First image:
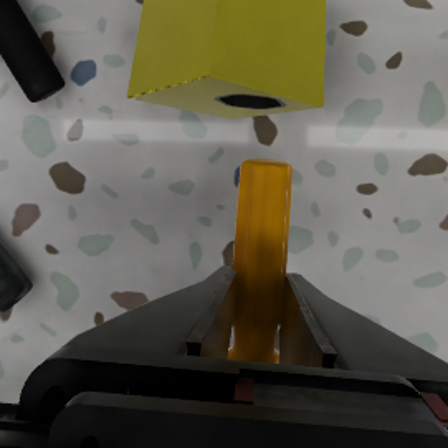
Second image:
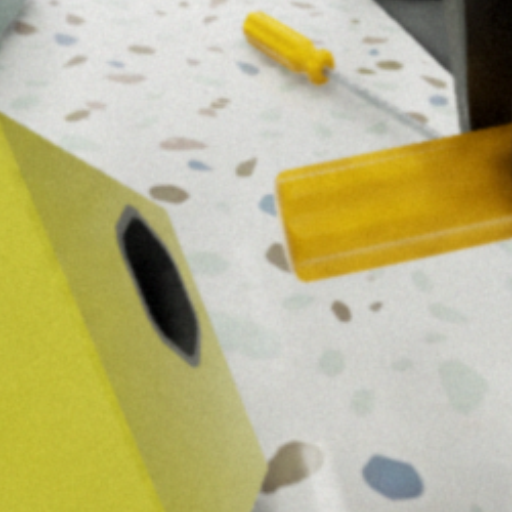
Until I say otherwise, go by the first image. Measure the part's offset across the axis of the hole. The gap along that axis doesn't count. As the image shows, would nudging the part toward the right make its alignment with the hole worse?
Yes
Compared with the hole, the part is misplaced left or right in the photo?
Right
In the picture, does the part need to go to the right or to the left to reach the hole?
It needs to go to the left.
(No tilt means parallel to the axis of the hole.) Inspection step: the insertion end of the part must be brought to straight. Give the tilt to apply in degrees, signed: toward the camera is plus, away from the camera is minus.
-11°
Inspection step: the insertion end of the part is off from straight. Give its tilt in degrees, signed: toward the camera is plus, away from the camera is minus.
11°
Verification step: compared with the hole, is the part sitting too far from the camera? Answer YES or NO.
YES
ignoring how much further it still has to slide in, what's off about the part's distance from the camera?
it's too far
